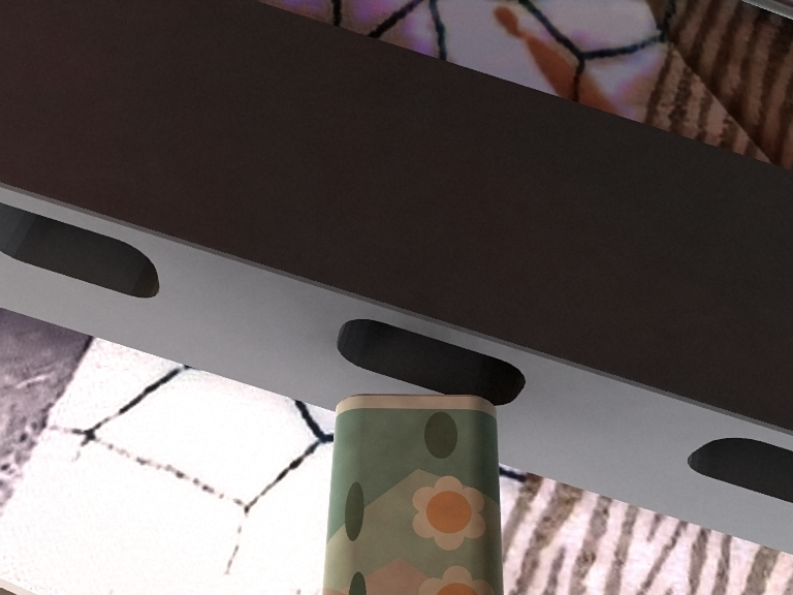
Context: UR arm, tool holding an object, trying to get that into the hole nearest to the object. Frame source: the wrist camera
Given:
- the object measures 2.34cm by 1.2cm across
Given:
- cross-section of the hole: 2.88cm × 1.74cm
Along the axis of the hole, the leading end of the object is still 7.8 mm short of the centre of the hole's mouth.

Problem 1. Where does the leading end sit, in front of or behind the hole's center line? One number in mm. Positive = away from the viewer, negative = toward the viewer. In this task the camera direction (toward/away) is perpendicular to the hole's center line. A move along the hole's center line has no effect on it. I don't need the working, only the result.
0.2
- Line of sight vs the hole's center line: 65 degrees
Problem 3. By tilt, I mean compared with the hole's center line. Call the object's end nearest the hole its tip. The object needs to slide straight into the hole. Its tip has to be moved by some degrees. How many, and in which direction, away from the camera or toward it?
6 degrees, toward the camera.
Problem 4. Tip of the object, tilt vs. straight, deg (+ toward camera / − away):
-6°
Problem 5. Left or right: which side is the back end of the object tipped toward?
Right
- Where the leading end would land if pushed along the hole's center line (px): (428, 365)
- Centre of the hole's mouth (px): (429, 364)
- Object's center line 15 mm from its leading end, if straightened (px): (389, 507)
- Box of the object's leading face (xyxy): [336, 390, 496, 429]
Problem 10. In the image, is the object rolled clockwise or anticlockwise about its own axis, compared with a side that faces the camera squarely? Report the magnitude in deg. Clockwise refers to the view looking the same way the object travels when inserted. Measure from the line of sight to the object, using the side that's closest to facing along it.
1 degree anticlockwise
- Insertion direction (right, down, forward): [0.26, -0.84, 0.49]
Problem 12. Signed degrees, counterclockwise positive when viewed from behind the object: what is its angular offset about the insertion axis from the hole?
+12
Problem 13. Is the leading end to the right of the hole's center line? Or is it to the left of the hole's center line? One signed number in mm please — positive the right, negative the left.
0.0
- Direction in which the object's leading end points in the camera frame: [0.03, -0.82, 0.57]
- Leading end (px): (416, 411)
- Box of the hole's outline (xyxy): [337, 319, 525, 405]
